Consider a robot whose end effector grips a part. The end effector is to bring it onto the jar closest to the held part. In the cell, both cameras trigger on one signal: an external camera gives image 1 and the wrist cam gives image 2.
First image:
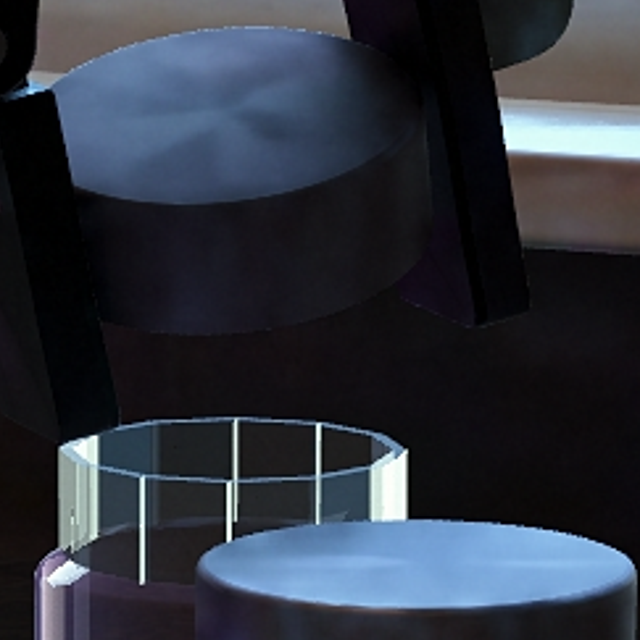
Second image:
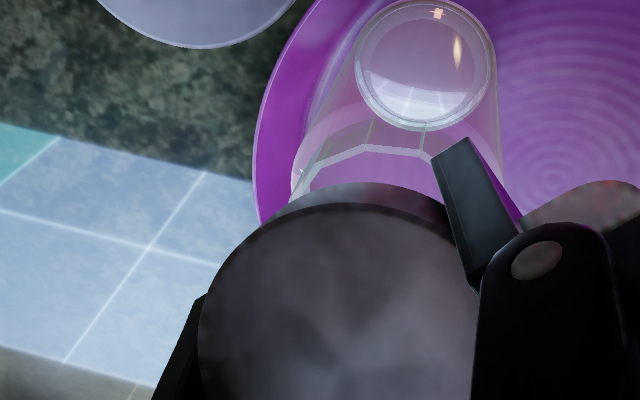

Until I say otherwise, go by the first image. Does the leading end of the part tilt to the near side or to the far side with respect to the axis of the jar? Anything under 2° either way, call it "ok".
far side
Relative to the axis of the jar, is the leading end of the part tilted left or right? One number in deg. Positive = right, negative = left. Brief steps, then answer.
Leading end at (232, 239)
10 mm back along its center line: (224, 155)
If it were straight, that would be at (232, 146)
The difference has a component of 8.4 px left
At about 9.46 px/mm, that's 8.4 / 9.46 = 0.9 mm
Its back end leans asin(0.9 / 10) = 5° that way, so its leading end points right
So: +5
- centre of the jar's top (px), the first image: (233, 449)
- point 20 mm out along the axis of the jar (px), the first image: (233, 264)
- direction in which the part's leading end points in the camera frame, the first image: [0.10, 0.87, 0.49]
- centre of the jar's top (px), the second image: (384, 235)
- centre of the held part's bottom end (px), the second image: (367, 320)
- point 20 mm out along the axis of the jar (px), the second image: (368, 307)
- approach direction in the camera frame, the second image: [0.21, -0.52, 0.83]
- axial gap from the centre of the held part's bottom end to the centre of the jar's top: 22.8 mm
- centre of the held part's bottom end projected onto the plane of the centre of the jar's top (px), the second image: (385, 235)
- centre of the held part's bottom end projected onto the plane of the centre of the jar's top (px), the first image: (232, 448)
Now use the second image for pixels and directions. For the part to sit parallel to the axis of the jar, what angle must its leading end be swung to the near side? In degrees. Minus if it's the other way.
+19
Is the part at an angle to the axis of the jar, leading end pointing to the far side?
yes
